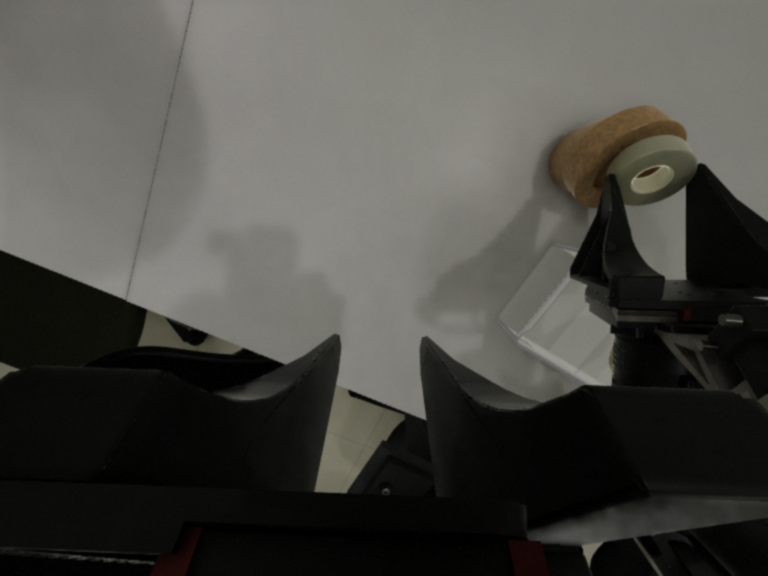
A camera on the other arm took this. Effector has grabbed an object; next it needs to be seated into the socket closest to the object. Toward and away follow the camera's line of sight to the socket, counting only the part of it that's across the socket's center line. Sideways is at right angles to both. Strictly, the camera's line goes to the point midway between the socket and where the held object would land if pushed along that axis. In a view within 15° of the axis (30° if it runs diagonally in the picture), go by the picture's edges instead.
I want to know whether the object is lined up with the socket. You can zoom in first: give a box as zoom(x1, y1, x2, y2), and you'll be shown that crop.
zoom(540, 60, 730, 250)
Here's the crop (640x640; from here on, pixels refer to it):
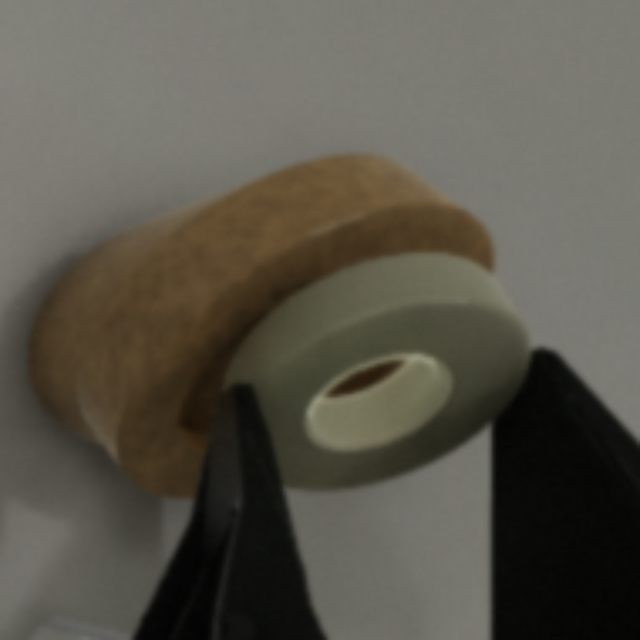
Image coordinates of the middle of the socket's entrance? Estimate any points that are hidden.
[294, 371]
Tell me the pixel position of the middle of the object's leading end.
[353, 354]
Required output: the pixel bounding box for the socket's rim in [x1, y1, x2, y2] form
[179, 270, 419, 457]
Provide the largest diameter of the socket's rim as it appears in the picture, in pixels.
276
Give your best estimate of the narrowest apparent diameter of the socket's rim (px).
127
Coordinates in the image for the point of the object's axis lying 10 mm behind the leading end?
[365, 382]
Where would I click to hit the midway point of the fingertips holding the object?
[390, 364]
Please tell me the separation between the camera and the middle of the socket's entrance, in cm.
32.3 cm
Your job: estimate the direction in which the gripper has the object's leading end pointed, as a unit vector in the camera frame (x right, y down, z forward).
[0.21, -0.82, 0.54]
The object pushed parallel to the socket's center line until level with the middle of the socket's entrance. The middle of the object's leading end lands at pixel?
[322, 324]
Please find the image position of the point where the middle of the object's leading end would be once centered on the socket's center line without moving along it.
[323, 402]
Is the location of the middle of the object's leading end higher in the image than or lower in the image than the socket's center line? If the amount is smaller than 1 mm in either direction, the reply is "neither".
higher
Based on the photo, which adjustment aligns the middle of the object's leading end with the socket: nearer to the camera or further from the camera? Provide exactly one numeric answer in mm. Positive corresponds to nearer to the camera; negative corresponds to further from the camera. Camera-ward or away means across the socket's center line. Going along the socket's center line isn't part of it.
-7.8
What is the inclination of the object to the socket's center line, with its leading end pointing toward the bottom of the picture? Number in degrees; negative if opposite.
-11
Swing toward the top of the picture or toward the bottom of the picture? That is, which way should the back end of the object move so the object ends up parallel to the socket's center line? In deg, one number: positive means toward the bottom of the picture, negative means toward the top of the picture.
-11
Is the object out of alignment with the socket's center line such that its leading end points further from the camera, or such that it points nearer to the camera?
further
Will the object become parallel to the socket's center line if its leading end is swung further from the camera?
no
